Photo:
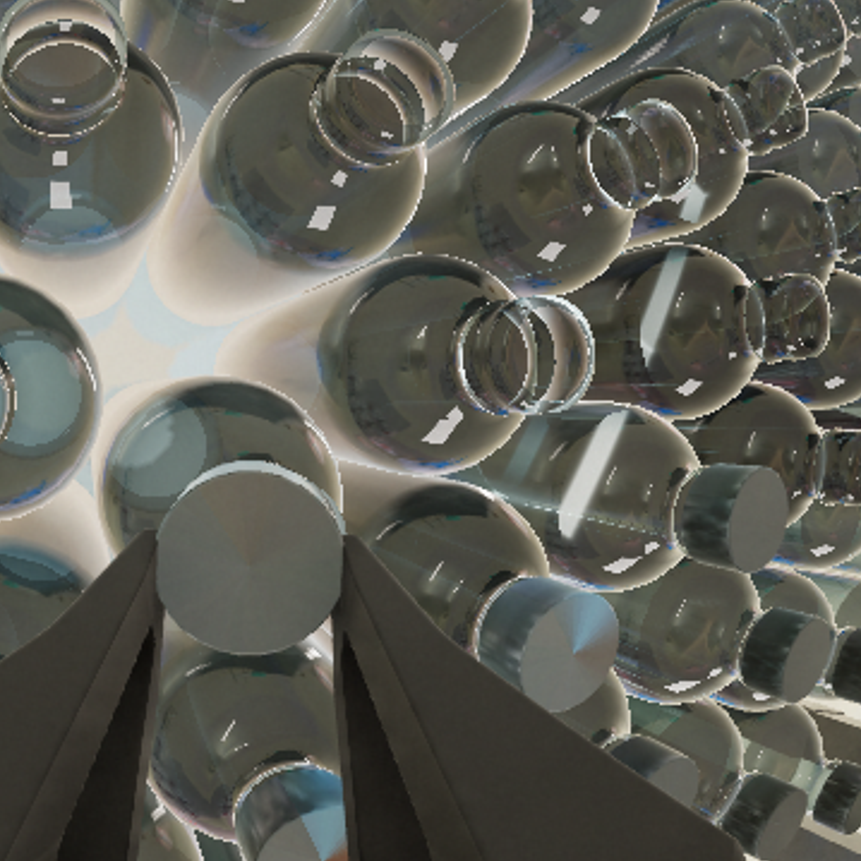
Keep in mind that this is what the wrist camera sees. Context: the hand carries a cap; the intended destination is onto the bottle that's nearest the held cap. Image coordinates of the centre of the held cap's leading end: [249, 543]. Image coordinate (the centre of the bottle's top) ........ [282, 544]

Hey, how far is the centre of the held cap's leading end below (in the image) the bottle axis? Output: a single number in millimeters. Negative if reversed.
-2.0
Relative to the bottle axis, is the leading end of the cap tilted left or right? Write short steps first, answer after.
Leading end at [249, 543]
10 mm back along its center line: [249, 556]
If it were straight, that would be at [264, 556]
The difference has a component of 14.9 px left
At about 6.41 px/mm, that's 14.9 / 6.41 = 2.3 mm
Its rear end leans asin(2.3 / 10) = 13° that way, so its leading end points right
=> Right
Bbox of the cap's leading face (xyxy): [165, 460, 333, 622]
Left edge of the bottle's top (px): [213, 548]
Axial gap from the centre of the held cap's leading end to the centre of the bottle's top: 6.3 mm
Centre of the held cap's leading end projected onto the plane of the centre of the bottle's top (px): [241, 536]
